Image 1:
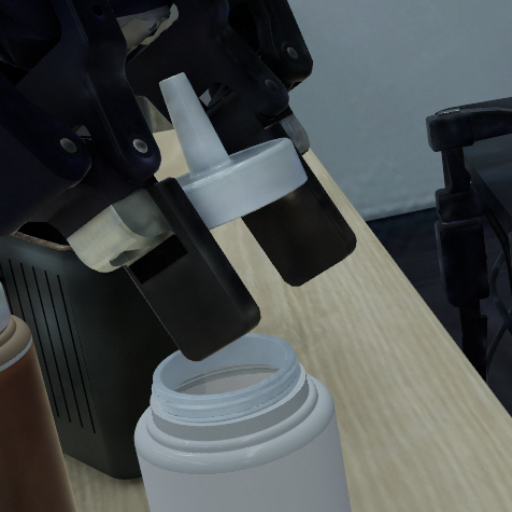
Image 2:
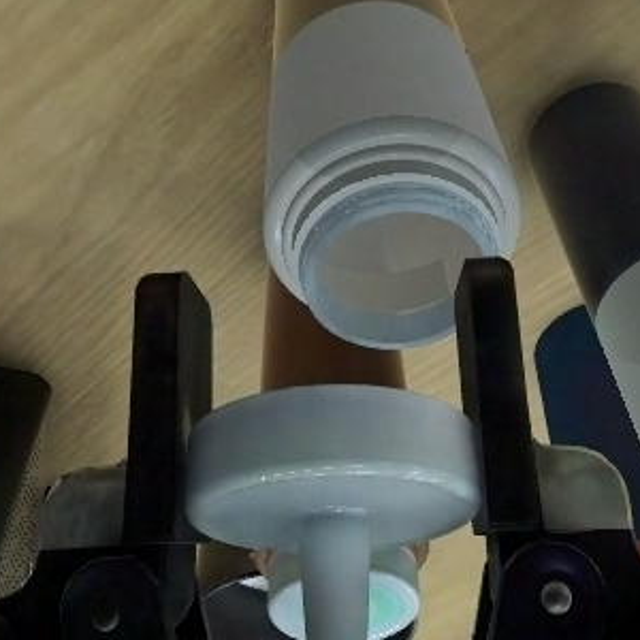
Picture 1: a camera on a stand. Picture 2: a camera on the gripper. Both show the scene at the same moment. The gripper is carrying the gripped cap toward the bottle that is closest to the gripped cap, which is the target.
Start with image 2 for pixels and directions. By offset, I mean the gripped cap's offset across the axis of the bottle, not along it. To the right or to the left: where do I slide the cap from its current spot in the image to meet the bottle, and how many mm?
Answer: To the right, 13.0 mm

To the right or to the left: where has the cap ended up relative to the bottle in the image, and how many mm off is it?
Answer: To the left, 13.0 mm

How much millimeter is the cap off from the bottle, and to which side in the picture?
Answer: 13.0 mm to the left

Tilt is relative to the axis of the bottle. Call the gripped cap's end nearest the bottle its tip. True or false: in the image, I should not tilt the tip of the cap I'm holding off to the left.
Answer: False

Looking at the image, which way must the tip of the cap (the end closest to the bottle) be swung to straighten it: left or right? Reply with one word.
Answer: left

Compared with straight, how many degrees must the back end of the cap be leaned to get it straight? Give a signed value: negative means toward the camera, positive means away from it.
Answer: -17°
